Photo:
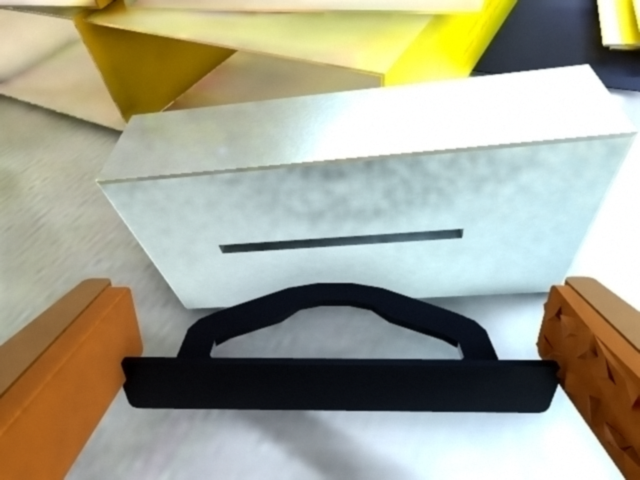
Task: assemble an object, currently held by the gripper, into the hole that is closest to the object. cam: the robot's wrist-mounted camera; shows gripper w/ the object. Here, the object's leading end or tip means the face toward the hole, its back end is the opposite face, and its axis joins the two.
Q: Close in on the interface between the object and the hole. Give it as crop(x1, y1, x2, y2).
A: crop(180, 90, 570, 480)
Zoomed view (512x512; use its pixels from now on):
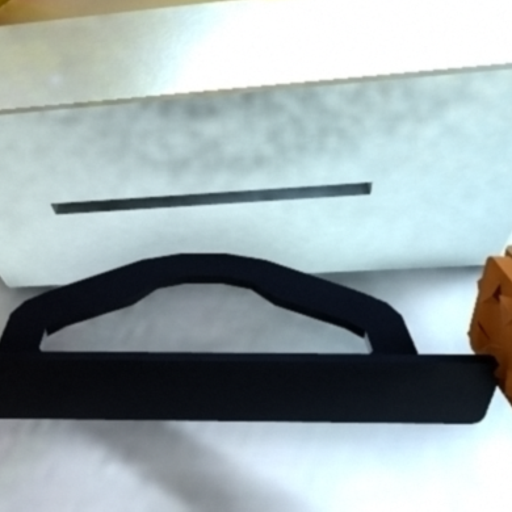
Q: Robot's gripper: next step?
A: Tilt the object's back end 19° further from the camera, pivoting on its leading end. Twist it 7° anticlockwise, as seen from its back end. Then slide it straight in.
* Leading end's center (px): [203, 257]
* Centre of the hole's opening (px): [206, 199]
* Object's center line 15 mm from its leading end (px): [204, 329]
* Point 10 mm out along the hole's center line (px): [205, 250]
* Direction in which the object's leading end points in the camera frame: [0.03, -0.51, 0.86]
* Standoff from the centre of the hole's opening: 11 mm
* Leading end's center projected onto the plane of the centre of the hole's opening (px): [204, 199]
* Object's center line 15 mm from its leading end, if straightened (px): [202, 352]
